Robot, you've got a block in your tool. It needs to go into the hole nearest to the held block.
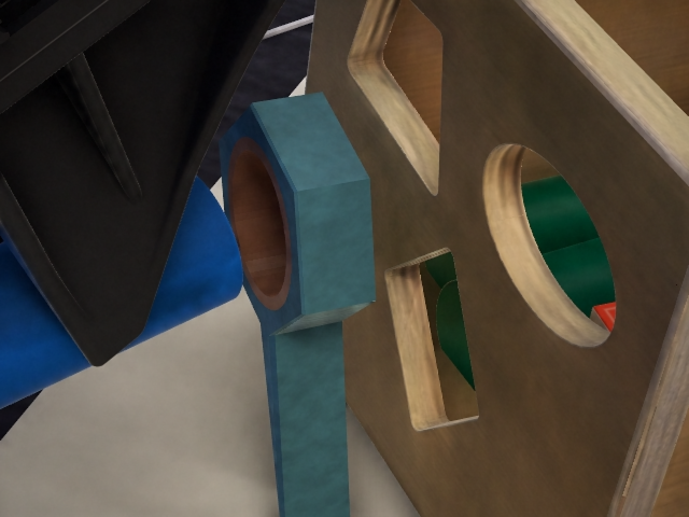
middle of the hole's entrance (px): [258, 223]
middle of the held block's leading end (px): [205, 233]
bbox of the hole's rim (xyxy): [232, 150, 286, 296]
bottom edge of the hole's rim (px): [271, 297]
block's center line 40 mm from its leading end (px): [32, 311]
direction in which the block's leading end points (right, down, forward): [0.82, -0.39, 0.42]
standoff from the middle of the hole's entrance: 11.6 mm
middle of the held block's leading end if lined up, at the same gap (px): [205, 233]
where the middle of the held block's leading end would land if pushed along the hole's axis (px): [258, 223]
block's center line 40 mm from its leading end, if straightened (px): [15, 268]
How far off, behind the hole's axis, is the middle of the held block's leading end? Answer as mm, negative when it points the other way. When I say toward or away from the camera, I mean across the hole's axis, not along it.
0.0
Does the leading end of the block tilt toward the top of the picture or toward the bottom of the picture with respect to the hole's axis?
up
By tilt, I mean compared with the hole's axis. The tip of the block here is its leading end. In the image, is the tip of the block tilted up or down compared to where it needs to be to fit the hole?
up
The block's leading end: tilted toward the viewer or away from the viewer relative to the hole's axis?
away
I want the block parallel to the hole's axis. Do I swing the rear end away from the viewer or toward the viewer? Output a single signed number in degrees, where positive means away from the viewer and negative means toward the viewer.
5
